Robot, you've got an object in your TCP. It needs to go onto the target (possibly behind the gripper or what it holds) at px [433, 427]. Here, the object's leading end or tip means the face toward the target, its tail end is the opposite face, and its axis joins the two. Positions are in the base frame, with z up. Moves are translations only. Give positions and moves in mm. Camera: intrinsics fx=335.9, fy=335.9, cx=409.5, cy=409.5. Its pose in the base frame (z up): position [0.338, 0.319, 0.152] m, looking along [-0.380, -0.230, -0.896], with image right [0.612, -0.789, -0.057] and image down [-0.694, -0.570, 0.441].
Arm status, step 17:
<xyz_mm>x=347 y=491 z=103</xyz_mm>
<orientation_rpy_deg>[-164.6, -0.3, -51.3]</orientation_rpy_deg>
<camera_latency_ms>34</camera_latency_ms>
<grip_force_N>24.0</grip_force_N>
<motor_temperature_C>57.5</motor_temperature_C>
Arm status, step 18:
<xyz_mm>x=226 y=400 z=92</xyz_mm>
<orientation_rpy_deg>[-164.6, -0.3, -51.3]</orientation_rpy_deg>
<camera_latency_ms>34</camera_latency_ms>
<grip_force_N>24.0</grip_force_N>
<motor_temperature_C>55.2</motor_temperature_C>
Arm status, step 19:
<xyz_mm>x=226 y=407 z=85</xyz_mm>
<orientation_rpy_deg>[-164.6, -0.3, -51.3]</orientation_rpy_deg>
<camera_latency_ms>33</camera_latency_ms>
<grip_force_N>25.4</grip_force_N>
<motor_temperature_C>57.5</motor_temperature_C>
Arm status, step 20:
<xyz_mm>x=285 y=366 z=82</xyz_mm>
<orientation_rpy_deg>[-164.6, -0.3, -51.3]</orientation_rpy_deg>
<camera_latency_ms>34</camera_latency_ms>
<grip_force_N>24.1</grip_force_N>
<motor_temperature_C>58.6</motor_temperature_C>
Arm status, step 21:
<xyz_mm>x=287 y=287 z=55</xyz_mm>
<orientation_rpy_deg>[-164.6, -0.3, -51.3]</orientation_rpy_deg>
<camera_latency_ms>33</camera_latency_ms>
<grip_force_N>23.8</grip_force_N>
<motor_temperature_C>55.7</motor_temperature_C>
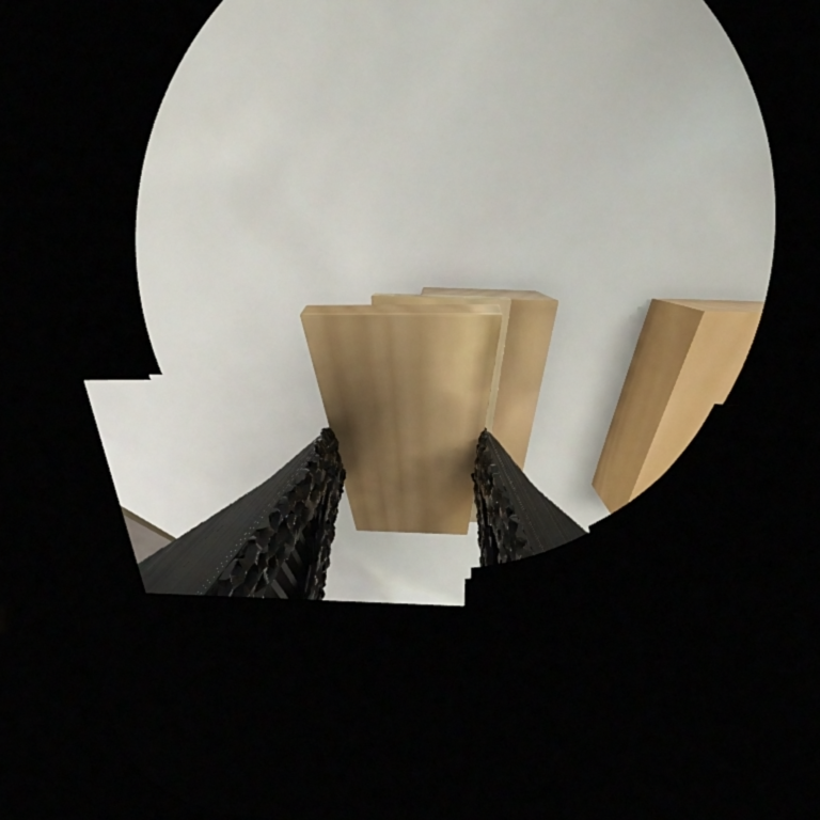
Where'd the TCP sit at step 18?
x=226 y=400 z=92

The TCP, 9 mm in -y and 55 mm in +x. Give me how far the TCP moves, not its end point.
x=55 y=-9 z=0

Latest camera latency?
33 ms

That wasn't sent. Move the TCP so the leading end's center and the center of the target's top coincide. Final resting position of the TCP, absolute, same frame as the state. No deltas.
x=289 y=277 z=35
